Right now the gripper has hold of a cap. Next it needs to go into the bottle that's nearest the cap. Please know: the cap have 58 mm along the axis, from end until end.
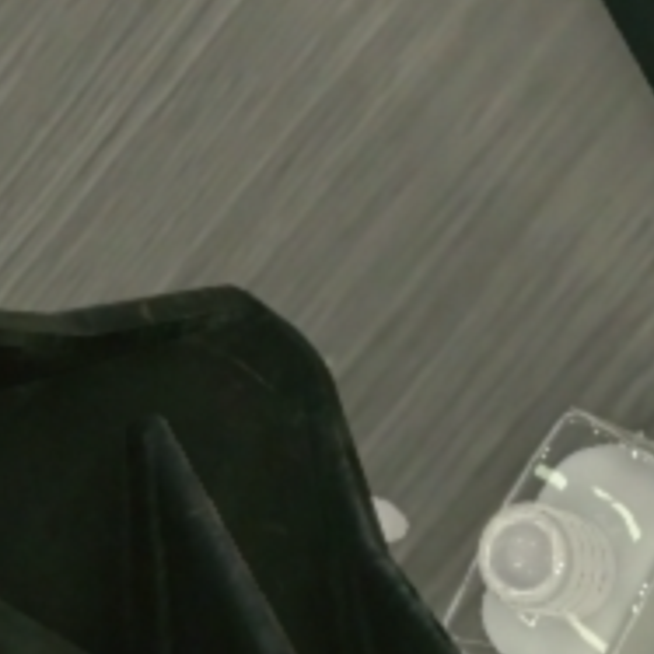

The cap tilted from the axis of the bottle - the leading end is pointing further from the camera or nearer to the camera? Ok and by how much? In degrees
Hard to tell from this view: somewhere between 24° nearer and 15° further. I'd look again from closer, or from another side.

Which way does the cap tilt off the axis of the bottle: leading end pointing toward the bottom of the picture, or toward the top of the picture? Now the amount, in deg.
Hard to tell from this view: somewhere between 3° up and 33° down. I'd look again from closer, or from another side.

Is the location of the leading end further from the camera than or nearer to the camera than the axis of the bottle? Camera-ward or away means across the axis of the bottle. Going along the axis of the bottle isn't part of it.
further

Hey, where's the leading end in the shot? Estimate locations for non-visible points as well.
(399, 527)

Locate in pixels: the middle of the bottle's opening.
(520, 555)

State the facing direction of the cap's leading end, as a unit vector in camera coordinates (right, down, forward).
[0.69, 0.33, 0.65]

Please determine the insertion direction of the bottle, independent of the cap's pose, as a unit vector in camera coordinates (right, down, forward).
[0.59, 0.31, 0.74]

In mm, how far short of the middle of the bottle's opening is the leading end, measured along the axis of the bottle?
23.7 mm

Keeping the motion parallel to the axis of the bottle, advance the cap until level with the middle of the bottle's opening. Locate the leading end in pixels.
(501, 552)
